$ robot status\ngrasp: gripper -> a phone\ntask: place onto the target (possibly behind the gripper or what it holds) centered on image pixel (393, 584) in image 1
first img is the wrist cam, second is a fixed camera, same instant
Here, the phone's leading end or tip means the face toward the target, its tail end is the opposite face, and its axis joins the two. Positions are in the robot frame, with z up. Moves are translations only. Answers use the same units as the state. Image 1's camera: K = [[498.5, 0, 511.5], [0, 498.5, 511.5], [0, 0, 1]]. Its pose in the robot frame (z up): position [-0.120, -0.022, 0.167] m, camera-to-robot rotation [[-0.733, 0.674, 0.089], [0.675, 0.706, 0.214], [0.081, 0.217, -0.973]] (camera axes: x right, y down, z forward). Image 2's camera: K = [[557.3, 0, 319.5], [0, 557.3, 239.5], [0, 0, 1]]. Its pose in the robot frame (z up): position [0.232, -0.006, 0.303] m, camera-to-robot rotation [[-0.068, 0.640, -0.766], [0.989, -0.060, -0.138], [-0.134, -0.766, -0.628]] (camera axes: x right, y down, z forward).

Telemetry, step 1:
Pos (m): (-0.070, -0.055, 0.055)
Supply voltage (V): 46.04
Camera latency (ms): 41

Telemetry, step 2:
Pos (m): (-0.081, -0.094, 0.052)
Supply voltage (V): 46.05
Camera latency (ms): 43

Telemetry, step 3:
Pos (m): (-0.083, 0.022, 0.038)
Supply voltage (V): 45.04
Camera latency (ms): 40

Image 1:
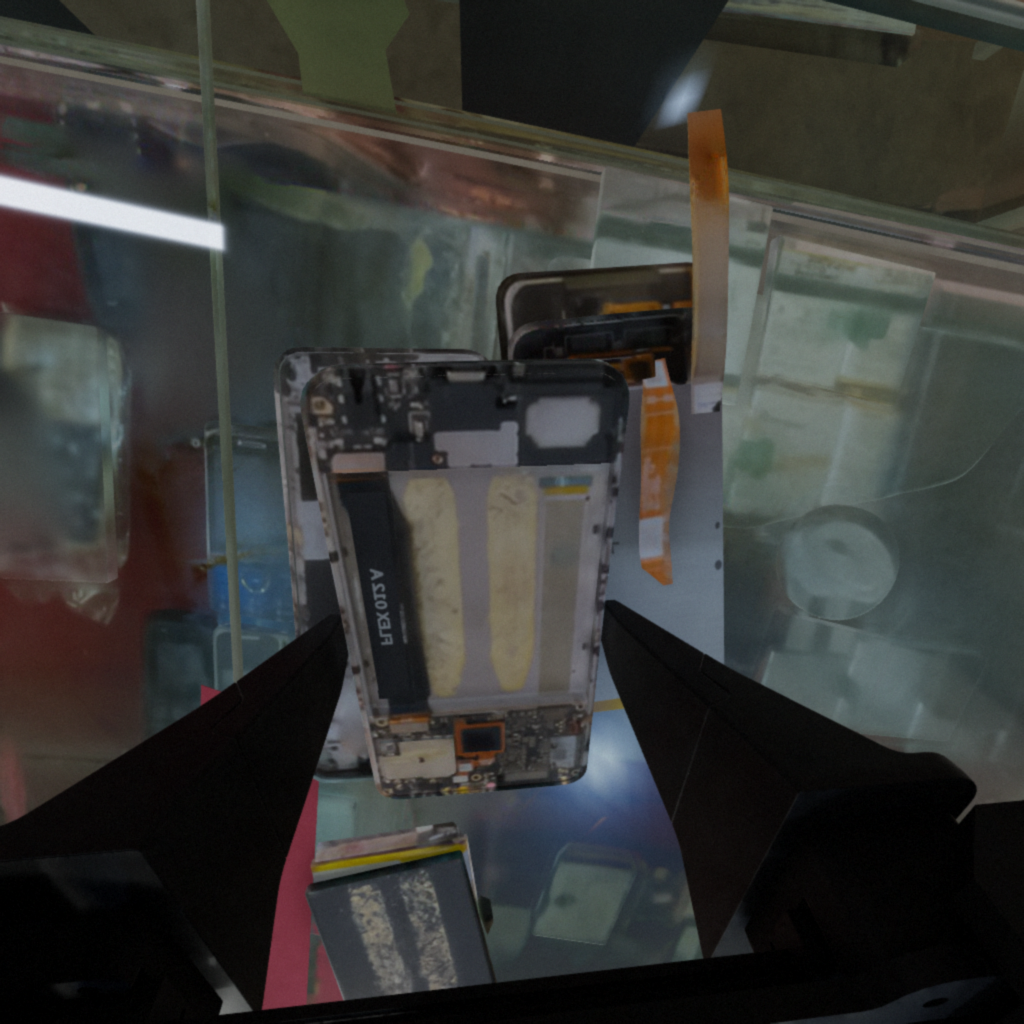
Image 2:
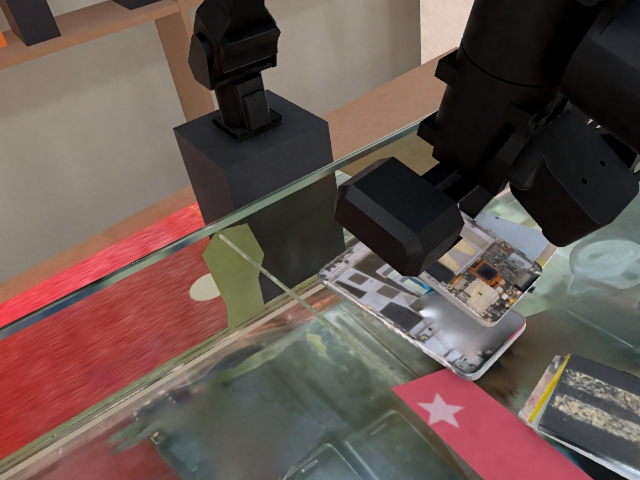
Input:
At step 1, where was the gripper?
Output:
(-0.070, -0.055, 0.055)
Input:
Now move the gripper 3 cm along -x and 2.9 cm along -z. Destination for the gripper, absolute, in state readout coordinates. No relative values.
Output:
(-0.113, 0.022, 0.009)
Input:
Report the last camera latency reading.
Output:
40 ms
